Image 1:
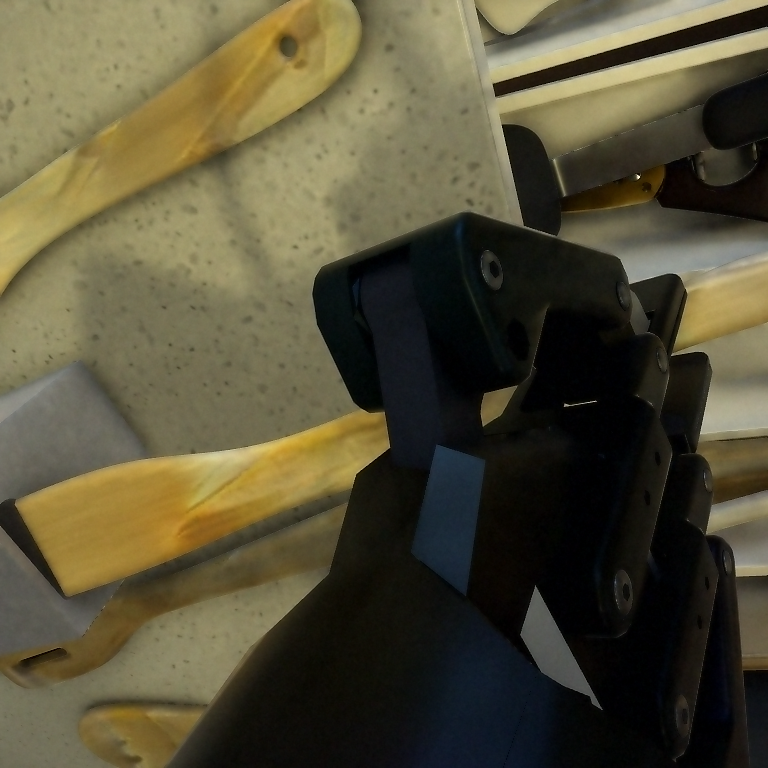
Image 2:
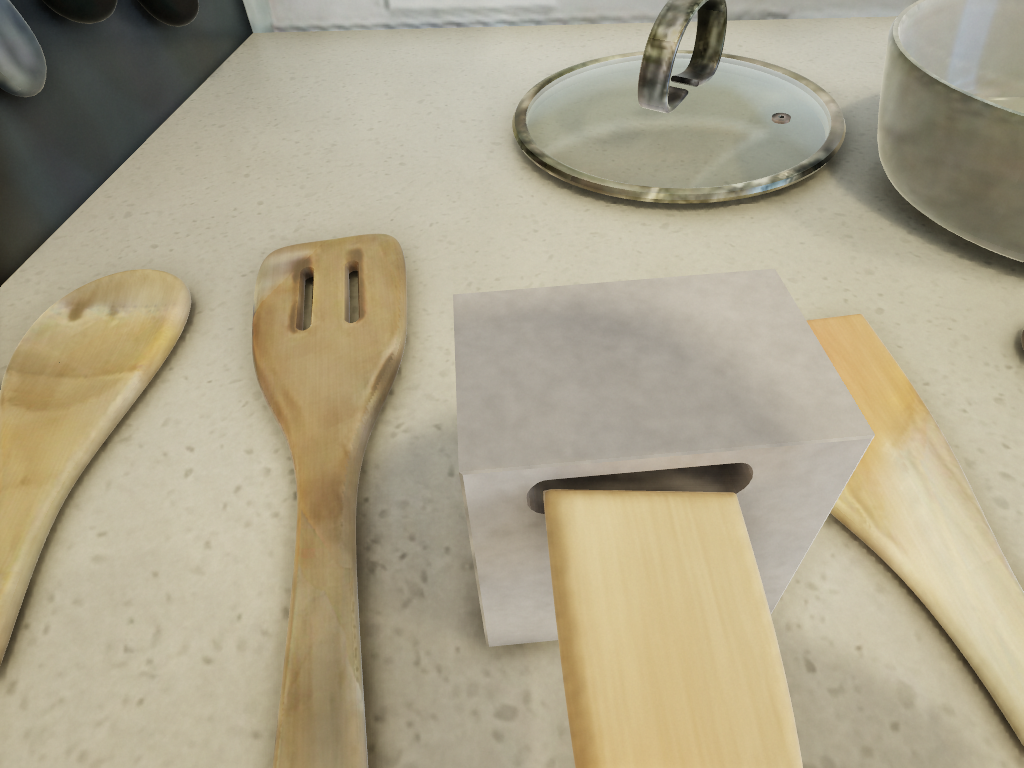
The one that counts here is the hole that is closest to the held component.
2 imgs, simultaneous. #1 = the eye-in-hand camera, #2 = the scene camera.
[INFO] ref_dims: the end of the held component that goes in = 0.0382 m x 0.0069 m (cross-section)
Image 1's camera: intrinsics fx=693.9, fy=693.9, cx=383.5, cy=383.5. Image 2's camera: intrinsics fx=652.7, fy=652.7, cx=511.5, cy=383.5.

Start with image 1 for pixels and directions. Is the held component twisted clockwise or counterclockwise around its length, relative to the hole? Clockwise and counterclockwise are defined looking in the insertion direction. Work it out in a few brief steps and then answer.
Across its leading end, its midline runs from [15, 500] to [68, 596]
Matched to the hole, that would run from [7, 506] to [75, 588]
So it's rolled about 13° clockwise
=> clockwise
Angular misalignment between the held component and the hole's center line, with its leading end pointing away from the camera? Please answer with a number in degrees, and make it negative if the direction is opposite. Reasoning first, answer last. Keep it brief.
If it were straight, the held component would be seen about 39° from end-on
It's seen about 46° from end-on
Its rear end leans 46 - 39 = 7° away from the camera, so its leading end points toward the camera
=> -7
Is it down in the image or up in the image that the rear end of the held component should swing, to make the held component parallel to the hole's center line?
down
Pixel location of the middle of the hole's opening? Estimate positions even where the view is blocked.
[41, 549]
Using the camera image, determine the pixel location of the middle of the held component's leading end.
[42, 548]
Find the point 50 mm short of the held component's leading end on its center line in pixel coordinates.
[161, 502]
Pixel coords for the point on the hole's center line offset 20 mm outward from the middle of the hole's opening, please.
[82, 537]
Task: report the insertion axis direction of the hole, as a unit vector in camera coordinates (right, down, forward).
[-0.87, 0.29, 0.39]
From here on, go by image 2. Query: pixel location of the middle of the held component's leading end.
[641, 492]
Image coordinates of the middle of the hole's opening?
[639, 489]
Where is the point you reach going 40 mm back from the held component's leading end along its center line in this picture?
[694, 734]
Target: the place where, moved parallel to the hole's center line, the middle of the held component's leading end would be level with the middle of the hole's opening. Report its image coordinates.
[640, 489]
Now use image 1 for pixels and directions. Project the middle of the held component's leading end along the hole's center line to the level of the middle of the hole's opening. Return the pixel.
[41, 549]
